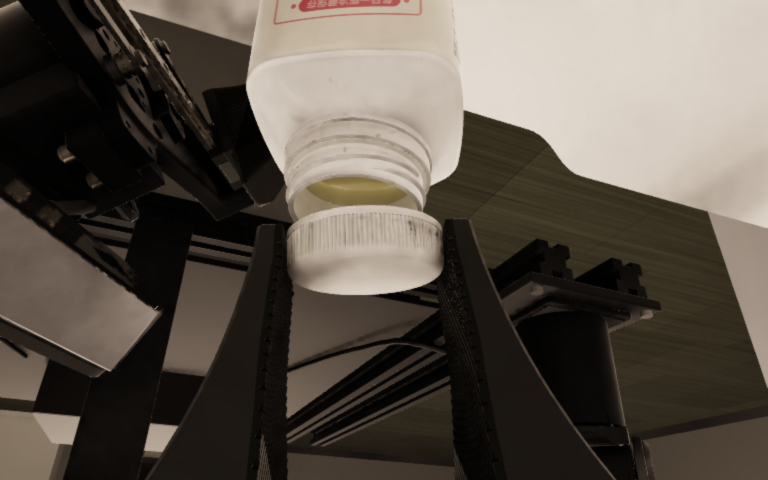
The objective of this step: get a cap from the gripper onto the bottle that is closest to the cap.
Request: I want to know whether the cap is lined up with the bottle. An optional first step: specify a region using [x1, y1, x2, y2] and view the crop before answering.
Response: [180, 60, 500, 380]
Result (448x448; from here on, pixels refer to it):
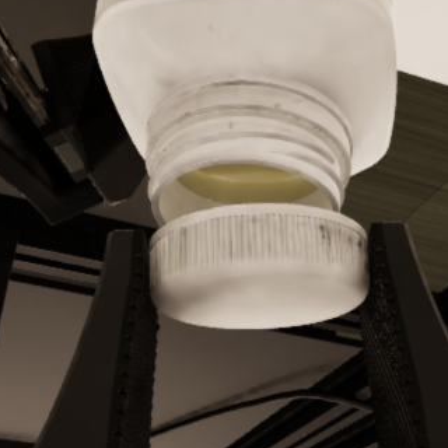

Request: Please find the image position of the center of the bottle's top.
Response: (245, 214)

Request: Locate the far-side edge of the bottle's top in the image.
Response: (244, 260)

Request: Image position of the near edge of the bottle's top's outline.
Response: (248, 158)

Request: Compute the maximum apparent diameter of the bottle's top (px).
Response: 191

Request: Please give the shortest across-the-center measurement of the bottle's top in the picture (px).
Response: 100

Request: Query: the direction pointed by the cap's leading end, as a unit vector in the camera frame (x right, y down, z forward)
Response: [-0.04, -0.94, 0.33]

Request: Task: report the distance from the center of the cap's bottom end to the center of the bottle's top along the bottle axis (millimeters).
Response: 5.8

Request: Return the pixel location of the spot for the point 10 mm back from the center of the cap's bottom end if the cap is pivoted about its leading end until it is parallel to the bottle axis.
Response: (256, 293)

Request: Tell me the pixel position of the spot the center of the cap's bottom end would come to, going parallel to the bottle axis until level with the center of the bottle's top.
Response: (260, 217)

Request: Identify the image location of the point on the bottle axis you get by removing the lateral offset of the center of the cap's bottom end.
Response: (244, 241)

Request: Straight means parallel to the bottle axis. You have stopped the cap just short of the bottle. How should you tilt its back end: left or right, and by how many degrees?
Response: Left, 5°

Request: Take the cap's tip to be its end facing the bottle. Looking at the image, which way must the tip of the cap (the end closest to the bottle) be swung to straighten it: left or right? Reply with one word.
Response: right

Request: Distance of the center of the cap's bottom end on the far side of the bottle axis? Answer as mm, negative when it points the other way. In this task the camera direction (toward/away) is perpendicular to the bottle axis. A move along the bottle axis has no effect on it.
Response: 0.6

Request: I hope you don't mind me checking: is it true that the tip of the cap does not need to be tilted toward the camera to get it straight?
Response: Yes

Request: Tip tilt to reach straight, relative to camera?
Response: 10° away from the camera.

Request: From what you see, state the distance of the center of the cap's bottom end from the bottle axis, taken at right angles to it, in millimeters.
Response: 2.8
